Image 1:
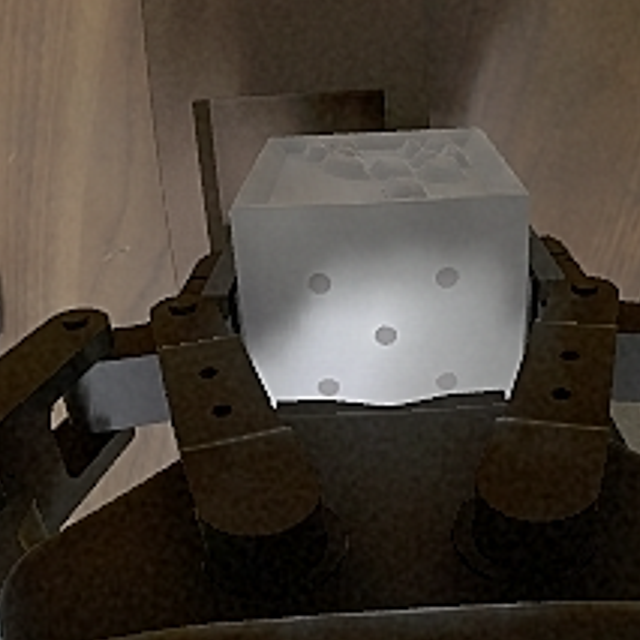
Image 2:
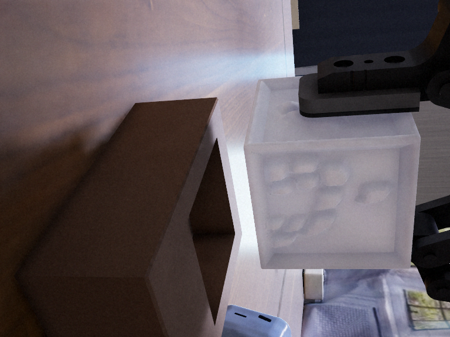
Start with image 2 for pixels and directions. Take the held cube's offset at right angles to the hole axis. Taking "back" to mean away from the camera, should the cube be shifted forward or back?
back
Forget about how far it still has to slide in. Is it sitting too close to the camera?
Yes
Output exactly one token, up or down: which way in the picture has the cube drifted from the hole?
up
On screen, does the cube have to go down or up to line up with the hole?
Down
